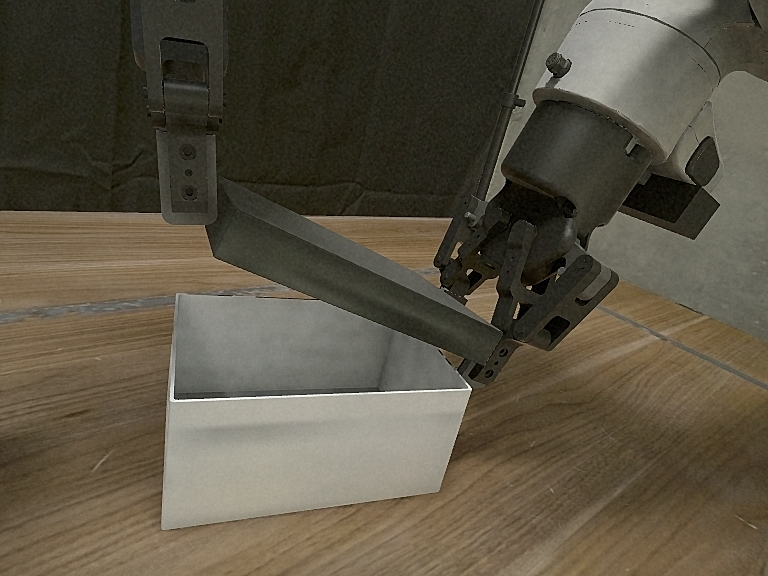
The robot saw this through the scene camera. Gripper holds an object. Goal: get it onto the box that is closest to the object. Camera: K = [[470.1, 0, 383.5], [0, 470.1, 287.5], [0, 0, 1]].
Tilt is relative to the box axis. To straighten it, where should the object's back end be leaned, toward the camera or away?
It should be leaned toward the camera.
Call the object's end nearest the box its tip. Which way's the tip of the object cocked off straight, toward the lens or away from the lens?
Toward
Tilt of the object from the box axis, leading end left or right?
Left
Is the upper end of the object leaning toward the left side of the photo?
No
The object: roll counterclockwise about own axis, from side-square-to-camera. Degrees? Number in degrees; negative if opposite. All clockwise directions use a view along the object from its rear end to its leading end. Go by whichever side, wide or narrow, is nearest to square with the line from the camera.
25
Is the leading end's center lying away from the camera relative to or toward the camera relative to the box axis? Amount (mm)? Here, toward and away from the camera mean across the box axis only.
8.3 mm away
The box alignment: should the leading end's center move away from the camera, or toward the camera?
Toward
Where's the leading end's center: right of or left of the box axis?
Right
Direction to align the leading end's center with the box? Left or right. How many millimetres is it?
5.5 mm left
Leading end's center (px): (337, 283)
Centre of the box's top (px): (317, 338)
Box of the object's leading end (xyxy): [198, 205, 485, 366]
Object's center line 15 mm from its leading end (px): (349, 261)
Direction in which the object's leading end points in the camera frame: [-0.47, 0.87, 0.13]
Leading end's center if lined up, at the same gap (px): (327, 287)
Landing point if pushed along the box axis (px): (327, 334)
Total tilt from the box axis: 20°
